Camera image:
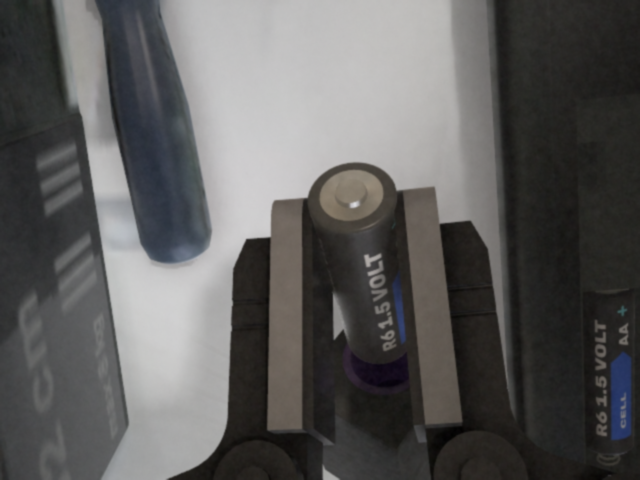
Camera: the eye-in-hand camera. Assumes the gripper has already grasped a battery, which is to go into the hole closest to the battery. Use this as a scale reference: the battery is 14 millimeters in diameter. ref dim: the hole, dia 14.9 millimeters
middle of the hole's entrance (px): (385, 356)
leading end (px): (379, 334)
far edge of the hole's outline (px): (379, 328)
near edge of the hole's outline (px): (390, 386)
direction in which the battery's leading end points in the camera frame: [0.16, 0.56, 0.81]
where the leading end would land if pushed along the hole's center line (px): (382, 347)
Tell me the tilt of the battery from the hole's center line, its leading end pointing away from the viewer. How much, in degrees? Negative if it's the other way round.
8
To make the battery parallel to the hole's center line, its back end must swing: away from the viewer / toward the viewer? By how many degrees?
8° away
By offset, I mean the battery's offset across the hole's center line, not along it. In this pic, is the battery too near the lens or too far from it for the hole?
Too far
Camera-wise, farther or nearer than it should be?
Farther
